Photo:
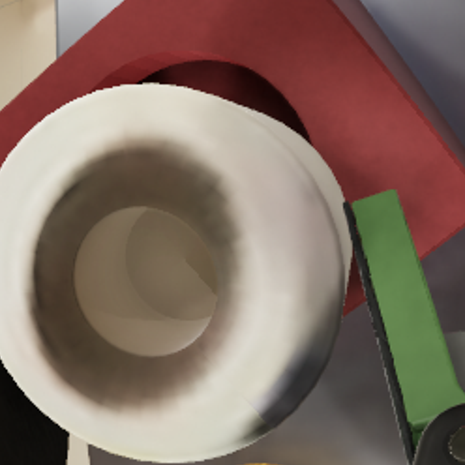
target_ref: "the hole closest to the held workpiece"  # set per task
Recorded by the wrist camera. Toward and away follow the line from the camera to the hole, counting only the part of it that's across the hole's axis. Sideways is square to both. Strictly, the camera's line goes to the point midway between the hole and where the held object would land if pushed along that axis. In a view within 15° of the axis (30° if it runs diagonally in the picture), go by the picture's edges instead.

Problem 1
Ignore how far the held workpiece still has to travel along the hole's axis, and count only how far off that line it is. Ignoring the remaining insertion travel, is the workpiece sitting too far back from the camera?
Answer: No.

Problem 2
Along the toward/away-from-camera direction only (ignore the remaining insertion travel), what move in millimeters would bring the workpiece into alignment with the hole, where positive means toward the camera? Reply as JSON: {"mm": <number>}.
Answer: {"mm": -3.4}

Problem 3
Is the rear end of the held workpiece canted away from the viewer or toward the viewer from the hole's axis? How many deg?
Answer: 1.4° toward
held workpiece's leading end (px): [213, 242]
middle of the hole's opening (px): [179, 190]
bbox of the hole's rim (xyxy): [54, 50, 320, 326]
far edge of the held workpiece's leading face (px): [98, 291]
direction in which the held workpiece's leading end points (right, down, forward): [0.18, 0.04, 0.98]
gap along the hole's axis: 4.0 mm
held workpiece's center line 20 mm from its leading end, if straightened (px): [187, 259]
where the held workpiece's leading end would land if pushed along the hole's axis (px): [218, 239]
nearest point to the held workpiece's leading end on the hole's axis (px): [174, 192]
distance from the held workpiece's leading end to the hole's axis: 13.5 mm
